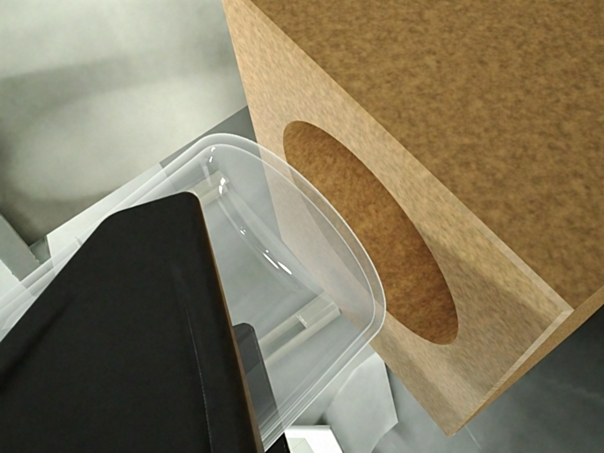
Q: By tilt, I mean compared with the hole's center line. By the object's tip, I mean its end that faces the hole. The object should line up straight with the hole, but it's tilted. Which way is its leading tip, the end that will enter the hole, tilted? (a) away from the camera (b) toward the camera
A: a

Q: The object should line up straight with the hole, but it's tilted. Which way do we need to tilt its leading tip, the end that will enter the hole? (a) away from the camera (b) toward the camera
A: b

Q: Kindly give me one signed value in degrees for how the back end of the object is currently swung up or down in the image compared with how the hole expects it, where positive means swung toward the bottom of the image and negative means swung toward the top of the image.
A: +7°

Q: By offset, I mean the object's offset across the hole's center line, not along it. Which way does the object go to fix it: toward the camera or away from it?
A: Toward the camera, 4 mm.

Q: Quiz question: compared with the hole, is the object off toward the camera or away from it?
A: Away from it

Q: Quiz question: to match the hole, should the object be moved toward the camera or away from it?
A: Toward it

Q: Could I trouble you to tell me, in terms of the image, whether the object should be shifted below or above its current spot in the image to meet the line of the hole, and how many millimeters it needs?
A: Below, 7 mm

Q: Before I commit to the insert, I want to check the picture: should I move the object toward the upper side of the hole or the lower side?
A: Move it toward the lower side in the picture.

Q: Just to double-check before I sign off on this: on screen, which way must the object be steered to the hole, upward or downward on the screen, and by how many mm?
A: Downward, 7 mm
